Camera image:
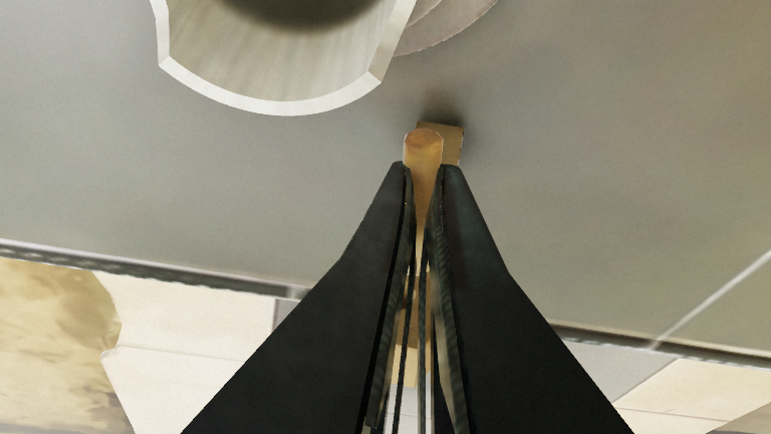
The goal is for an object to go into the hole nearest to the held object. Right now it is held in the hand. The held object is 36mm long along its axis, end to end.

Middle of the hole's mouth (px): x=397, y=293
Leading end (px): x=414, y=266
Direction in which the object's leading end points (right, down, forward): [-0.01, 0.72, 0.69]
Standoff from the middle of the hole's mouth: 1.6 cm
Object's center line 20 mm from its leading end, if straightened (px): x=420, y=208
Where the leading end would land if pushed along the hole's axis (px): x=410, y=304

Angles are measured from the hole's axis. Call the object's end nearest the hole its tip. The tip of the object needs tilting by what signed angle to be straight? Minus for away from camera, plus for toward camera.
-5°

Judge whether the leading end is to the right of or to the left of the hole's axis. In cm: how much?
0.4 cm right

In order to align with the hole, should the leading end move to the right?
No

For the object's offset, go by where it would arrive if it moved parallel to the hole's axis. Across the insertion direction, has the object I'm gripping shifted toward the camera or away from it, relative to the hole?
It has shifted toward the camera.

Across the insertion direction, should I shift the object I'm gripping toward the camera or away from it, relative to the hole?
I should shift it away from the camera.

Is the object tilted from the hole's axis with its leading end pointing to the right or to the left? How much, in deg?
1° right
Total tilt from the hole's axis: 5°
